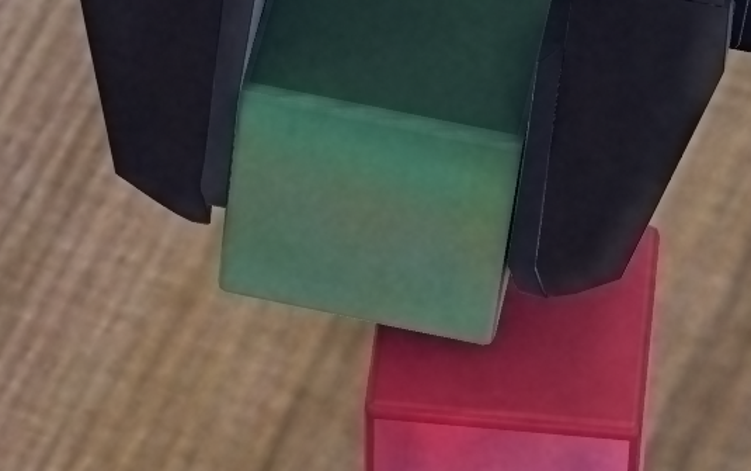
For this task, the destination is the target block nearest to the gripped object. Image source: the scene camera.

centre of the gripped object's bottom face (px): (378, 225)
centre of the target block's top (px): (514, 312)
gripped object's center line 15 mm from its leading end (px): (392, 124)
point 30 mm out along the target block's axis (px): (521, 125)
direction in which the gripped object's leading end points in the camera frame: [-0.06, 0.69, 0.72]
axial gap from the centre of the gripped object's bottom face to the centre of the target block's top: 8 mm
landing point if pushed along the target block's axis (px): (378, 273)
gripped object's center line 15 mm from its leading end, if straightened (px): (379, 131)
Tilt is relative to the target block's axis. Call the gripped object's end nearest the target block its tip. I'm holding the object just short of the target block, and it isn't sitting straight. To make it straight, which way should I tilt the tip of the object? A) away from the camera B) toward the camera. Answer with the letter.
A
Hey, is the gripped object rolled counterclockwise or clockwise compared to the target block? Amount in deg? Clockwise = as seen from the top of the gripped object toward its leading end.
5 degrees clockwise
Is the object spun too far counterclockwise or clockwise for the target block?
Clockwise
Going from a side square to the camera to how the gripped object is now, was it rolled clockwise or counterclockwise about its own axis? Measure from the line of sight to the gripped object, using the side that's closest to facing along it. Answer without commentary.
clockwise
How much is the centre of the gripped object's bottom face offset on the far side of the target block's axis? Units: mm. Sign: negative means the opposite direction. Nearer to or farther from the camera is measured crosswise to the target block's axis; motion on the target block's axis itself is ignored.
5
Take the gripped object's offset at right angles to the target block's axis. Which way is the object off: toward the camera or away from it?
Away from the camera, 5 mm.
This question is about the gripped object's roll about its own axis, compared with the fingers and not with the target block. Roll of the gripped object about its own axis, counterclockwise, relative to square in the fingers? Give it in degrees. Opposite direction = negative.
-1
